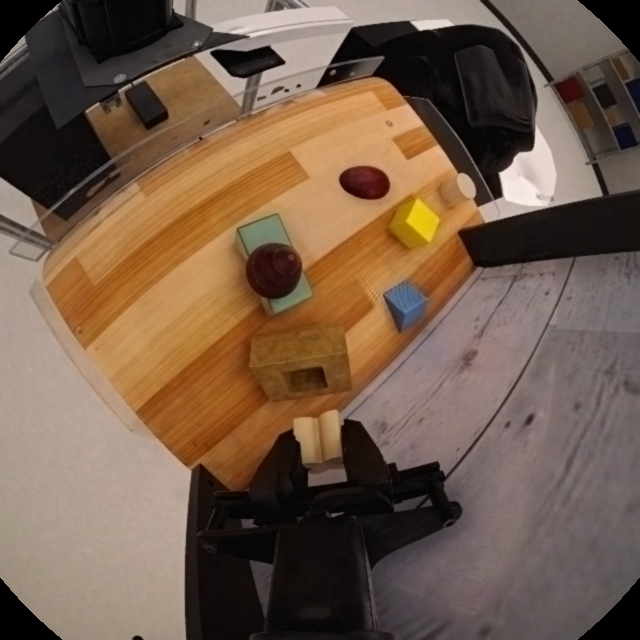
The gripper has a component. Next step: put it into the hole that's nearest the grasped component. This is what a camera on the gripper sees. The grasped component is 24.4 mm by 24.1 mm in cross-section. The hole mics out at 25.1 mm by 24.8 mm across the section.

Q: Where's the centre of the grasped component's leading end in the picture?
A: (321, 422)
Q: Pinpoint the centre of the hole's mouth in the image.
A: (305, 380)
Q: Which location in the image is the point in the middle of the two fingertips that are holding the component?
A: (323, 439)
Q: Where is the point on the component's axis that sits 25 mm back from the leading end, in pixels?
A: (325, 465)
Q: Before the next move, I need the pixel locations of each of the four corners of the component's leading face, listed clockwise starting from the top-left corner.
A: (291, 418), (336, 408), (347, 425), (307, 434)
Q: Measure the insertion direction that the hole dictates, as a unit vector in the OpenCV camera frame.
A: [-0.08, -0.70, 0.71]
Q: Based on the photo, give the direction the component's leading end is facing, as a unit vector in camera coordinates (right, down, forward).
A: [-0.10, -0.70, 0.71]
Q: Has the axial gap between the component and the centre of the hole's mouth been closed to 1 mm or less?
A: no
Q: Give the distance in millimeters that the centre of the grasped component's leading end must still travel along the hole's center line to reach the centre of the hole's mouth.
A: 31.2 mm
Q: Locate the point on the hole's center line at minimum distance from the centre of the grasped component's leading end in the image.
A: (308, 426)
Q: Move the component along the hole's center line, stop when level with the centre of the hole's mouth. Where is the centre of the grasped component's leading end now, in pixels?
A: (316, 376)
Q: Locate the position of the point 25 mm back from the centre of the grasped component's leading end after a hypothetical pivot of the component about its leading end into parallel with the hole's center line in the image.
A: (325, 465)
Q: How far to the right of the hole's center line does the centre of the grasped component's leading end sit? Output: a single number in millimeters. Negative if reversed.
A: 7.1
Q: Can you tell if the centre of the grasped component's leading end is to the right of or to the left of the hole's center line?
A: right
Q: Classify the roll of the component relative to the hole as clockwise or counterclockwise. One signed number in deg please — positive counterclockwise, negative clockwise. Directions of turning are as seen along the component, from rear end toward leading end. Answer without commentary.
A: 9.0
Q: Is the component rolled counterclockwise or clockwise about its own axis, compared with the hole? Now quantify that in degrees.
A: counterclockwise, 9.0°
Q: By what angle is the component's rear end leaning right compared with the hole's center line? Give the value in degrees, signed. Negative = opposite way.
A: 0.8
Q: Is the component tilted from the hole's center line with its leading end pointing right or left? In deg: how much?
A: left, 0.8°
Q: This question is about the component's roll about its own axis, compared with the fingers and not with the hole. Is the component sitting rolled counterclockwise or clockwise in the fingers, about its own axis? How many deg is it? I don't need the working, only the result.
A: counterclockwise, 8.5°
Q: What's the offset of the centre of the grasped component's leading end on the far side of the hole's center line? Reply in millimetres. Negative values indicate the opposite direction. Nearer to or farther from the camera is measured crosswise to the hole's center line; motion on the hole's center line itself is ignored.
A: -4.1
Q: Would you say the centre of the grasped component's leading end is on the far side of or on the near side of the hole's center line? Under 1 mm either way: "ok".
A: near side
